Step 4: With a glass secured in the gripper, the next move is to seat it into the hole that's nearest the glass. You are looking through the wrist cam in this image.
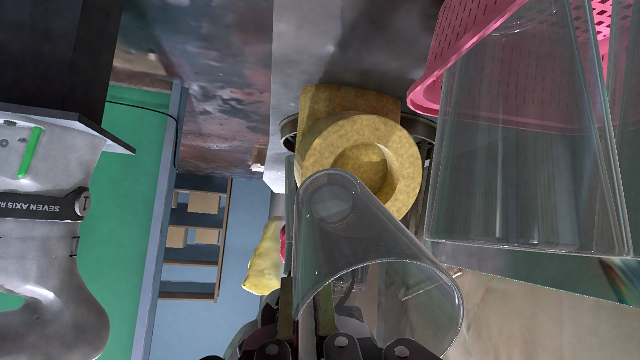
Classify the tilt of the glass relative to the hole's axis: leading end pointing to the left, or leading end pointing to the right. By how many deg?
Right, 2.6°
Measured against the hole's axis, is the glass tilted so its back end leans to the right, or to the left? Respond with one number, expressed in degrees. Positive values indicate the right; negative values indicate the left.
-2.6
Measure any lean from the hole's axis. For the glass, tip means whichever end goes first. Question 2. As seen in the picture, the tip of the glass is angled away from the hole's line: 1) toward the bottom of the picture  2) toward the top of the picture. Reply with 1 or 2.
2
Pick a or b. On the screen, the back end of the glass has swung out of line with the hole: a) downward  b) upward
a
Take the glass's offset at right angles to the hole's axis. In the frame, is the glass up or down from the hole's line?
It's down from the line in the frame.
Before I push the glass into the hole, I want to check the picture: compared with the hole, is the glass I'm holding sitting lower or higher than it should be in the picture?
lower
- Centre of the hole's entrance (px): [363, 179]
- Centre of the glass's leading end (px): [330, 200]
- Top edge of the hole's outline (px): [365, 141]
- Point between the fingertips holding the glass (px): [306, 297]
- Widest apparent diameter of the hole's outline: 75 px
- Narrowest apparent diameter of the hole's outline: 69 px
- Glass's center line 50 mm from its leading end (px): [343, 236]
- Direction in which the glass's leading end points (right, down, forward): [-0.14, -0.39, 0.91]
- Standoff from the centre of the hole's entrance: 5.6 mm
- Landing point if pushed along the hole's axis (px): [328, 197]
